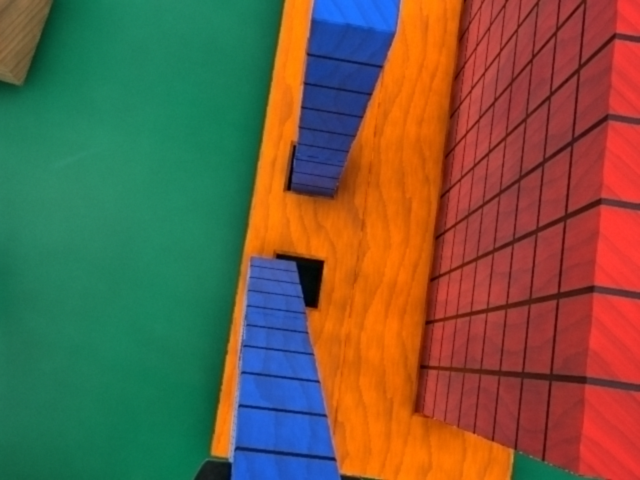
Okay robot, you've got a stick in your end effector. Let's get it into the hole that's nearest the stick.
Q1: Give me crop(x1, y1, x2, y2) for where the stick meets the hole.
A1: crop(170, 170, 360, 360)
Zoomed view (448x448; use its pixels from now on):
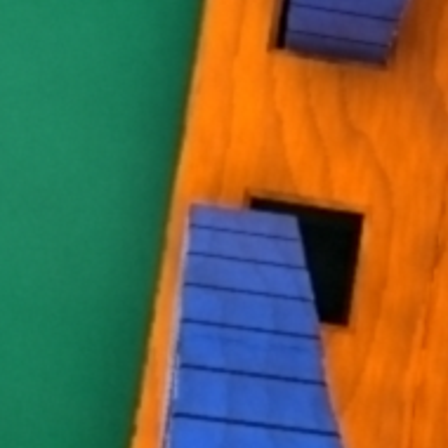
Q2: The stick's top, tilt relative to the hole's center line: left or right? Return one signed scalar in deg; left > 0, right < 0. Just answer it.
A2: -0.9
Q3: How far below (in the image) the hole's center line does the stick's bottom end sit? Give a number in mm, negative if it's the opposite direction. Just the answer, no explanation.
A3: 0.5
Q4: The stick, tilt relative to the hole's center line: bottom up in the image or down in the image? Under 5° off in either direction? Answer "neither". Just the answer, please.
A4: Up
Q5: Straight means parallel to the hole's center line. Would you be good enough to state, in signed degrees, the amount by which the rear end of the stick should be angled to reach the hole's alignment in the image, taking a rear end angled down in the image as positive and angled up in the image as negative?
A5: -19.6°
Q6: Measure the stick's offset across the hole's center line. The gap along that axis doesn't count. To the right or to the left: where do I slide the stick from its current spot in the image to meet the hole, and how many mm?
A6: To the right, 8.5 mm
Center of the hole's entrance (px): x=299, y=260
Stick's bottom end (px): x=235, y=261
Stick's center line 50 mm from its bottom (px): x=240, y=378
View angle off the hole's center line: 6.1°
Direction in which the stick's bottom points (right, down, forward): [-0.08, -0.18, 0.98]
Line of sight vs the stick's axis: 13.8°
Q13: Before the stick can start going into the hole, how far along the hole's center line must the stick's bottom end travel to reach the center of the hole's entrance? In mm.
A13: Can't tell exactly when looking along the axis: roughly 0 to 21 mm. A look from the side would help.
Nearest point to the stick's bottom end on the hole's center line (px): x=301, y=257
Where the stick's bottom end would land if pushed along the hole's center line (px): x=235, y=264
